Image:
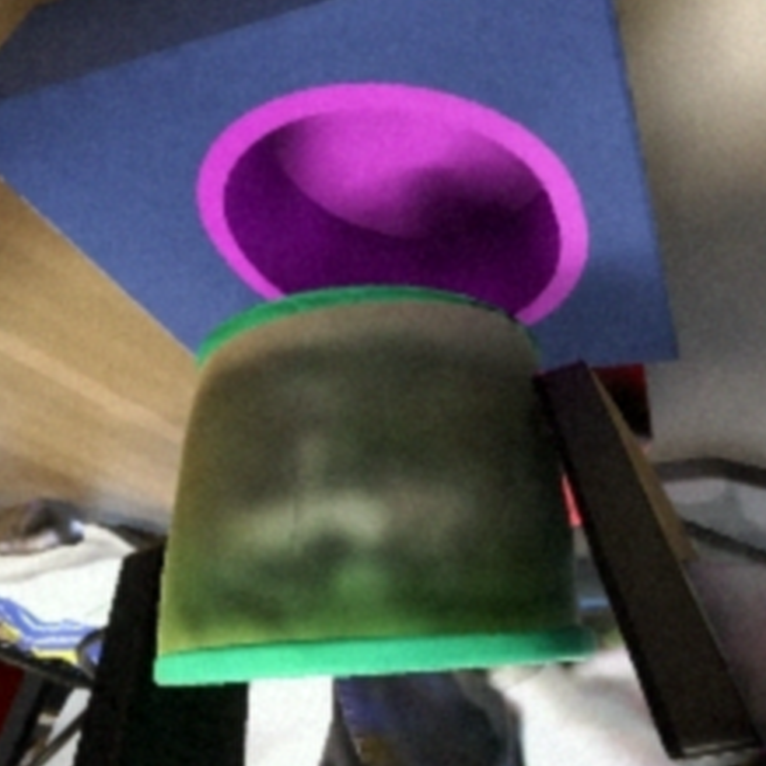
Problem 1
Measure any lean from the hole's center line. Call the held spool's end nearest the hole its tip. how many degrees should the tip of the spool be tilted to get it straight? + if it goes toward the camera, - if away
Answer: -5°

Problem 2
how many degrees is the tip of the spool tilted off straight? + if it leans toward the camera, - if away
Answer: +5°

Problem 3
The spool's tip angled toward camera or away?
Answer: toward

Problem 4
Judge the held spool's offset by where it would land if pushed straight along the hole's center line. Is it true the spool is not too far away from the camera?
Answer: No

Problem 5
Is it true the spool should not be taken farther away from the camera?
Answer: Yes

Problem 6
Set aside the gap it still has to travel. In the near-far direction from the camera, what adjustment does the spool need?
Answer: Move it nearer the camera.

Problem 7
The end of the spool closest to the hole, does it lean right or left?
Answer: It leans left.

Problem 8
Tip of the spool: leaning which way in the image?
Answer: Left
